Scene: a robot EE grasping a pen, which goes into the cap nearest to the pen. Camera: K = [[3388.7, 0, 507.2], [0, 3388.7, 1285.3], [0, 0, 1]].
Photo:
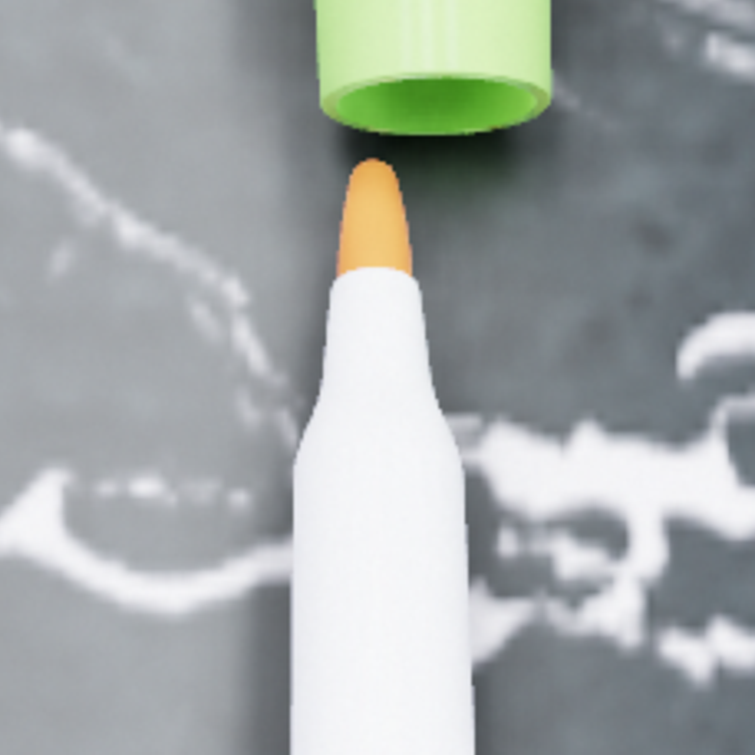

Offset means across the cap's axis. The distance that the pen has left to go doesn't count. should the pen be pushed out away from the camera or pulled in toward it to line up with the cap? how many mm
pulled in toward the camera, 3.1 mm
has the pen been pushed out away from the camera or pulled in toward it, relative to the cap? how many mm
pushed out away from the camera, 3.1 mm
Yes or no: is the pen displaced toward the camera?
No
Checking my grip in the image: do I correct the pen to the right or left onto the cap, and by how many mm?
Right, 3.1 mm
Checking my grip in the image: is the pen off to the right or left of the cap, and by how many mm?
Left, 3.1 mm
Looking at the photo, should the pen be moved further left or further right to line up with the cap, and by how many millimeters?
Further right, 3.1 mm
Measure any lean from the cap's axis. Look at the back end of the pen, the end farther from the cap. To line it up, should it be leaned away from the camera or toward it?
Away
